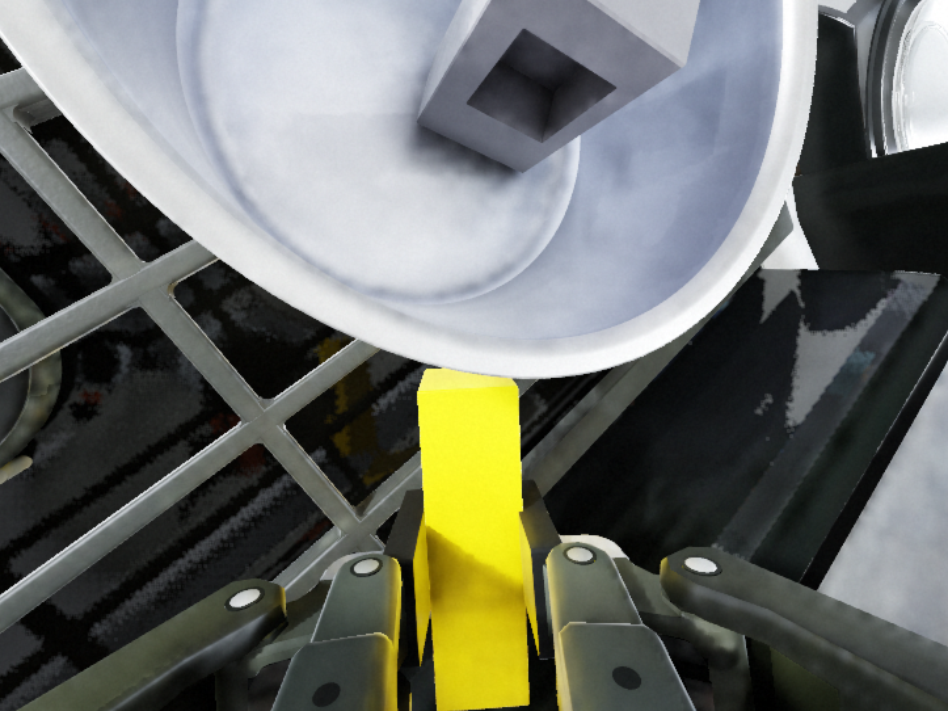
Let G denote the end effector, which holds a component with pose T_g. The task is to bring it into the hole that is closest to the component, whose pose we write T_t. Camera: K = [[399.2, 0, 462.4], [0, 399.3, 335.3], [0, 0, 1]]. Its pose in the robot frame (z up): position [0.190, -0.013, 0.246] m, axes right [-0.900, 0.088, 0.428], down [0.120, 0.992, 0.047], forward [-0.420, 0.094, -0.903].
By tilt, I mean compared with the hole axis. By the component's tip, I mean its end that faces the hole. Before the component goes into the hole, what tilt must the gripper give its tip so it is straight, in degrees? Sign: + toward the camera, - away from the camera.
-10°
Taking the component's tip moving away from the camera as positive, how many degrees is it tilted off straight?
-10°
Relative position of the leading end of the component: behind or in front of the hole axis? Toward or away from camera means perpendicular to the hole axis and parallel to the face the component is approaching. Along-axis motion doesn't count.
behind
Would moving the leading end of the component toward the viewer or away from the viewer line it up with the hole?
toward
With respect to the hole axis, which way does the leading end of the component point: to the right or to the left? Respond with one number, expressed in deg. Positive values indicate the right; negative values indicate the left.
-16
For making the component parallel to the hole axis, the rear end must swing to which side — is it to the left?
yes
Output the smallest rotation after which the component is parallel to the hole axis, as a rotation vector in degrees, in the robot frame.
[1, 0, -19]
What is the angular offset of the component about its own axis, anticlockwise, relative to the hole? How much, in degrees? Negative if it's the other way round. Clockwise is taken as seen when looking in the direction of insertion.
20
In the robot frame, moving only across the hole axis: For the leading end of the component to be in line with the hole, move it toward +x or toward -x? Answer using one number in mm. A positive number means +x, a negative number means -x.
1.1
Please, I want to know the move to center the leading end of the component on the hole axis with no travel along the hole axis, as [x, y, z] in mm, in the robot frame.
[1.1, -0.4, 2.7]
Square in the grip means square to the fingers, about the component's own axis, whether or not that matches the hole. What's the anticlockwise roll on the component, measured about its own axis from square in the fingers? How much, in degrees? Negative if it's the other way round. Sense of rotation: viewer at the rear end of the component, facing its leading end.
-2
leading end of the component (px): [465, 376]
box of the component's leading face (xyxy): [417, 364, 518, 391]
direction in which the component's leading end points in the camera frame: [-0.05, -0.99, -0.10]
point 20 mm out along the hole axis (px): [517, 166]
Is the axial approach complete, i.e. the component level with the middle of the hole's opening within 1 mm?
no
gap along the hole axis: 77.7 mm
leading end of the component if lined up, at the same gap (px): [466, 377]
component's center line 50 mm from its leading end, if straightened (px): [419, 565]
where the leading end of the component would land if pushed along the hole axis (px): [532, 103]
